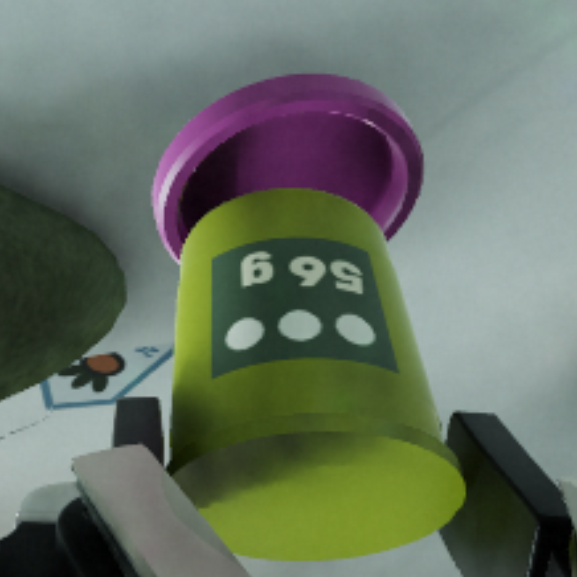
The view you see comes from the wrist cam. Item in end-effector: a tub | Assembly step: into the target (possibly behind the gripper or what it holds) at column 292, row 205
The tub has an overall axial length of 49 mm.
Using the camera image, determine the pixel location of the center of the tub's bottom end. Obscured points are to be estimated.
[282, 254]
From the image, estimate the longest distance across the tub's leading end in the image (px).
205
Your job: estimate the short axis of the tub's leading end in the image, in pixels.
127
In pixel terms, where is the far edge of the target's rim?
[312, 275]
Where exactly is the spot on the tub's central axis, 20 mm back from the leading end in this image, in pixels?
[288, 346]
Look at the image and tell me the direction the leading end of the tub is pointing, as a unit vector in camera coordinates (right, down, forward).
[0.02, -0.83, 0.56]
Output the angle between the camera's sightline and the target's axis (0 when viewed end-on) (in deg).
46.7
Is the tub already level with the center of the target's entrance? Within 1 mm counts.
No
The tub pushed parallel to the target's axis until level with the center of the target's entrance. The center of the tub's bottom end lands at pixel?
[272, 221]
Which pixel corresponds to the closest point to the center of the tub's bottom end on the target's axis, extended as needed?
[302, 238]
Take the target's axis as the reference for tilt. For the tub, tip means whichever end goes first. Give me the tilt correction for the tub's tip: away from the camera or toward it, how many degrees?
Away from the camera, 1.6°
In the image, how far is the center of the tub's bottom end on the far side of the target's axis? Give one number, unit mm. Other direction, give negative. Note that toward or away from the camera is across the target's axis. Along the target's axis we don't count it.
2.6
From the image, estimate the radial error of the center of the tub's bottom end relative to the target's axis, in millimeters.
5.0
